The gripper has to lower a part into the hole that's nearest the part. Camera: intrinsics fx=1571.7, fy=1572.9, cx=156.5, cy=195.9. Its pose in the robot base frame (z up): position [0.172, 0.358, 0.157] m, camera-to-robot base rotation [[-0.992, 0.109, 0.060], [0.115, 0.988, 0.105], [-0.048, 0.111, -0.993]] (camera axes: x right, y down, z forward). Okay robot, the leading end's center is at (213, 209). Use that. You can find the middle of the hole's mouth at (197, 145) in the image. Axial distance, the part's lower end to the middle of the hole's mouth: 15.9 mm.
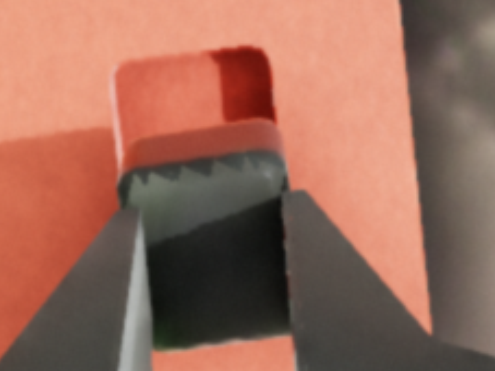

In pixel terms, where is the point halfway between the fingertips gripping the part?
(211, 202)

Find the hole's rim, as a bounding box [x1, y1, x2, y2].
[105, 43, 288, 246]

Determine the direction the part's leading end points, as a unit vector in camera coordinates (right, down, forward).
[0.04, -0.31, 0.95]

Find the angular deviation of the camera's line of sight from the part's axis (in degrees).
19°

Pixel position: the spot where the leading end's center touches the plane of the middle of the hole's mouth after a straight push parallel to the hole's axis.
(216, 187)

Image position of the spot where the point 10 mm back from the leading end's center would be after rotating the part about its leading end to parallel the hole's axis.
(212, 226)

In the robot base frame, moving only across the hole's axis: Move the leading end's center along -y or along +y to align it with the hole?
-y

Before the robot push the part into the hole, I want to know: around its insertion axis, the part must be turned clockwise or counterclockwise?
Clockwise

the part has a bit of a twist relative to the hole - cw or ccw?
ccw

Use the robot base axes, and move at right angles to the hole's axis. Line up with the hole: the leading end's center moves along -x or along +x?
+x

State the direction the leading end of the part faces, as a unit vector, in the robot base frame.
[-0.01, -0.21, -0.98]

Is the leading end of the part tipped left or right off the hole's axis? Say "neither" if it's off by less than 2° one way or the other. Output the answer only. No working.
neither

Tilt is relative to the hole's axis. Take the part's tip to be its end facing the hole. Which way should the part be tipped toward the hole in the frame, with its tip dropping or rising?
dropping

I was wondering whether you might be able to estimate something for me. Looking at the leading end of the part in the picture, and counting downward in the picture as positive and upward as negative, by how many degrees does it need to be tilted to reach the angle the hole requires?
+12°

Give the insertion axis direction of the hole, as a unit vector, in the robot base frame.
[0.00, 0.00, -1.00]

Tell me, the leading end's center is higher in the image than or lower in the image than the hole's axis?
Lower

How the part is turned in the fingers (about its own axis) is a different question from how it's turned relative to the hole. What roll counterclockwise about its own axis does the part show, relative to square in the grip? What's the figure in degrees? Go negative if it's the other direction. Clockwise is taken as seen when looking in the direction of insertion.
4

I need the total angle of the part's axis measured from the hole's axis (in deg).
12°
